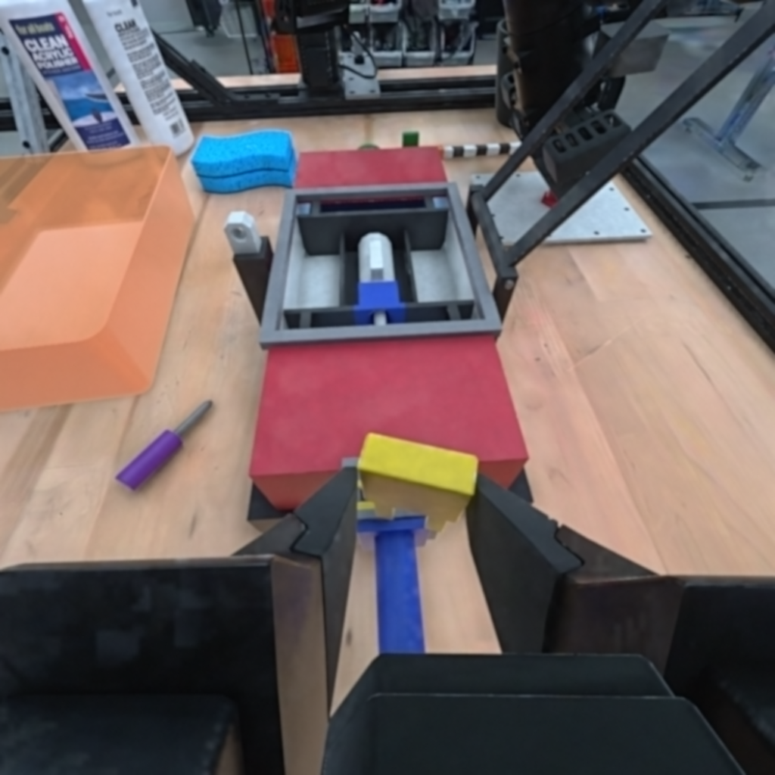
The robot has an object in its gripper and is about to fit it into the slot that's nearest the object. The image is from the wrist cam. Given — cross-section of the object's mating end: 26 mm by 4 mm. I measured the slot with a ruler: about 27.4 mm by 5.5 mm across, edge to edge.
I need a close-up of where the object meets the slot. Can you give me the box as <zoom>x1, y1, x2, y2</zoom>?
<zoom>310, 390, 510, 590</zoom>
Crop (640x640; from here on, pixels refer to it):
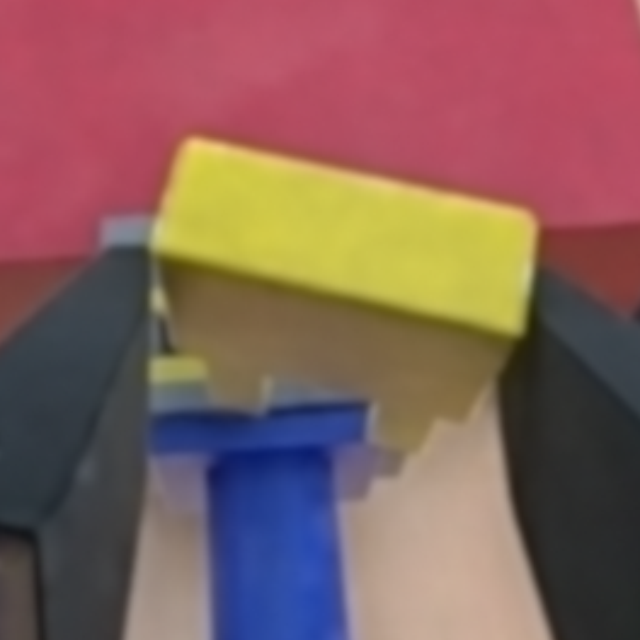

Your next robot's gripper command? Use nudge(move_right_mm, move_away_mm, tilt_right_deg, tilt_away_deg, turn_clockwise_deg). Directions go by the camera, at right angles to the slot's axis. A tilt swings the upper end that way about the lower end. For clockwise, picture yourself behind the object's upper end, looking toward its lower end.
nudge(-7.5, 11.8, 0, 1, -17)

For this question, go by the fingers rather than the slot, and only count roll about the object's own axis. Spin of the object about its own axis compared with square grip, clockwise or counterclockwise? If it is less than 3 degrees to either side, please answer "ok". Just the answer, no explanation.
clockwise

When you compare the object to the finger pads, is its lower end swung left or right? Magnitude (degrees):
right, 1 degree

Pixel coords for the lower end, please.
(316, 420)

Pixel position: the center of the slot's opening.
(261, 327)

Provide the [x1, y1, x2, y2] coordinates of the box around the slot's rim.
[152, 296, 374, 360]

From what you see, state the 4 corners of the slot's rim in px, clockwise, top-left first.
(152, 310), (368, 296), (374, 346), (152, 360)

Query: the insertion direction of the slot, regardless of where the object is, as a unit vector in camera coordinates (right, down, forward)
[0.01, 0.57, 0.82]

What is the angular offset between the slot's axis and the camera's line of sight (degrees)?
19 degrees

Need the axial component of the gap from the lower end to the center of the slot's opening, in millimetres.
2 mm

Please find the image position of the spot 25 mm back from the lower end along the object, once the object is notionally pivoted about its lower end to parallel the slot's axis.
(324, 356)

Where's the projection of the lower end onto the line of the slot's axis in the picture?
(261, 323)

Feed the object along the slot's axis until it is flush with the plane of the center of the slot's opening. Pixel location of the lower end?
(316, 424)
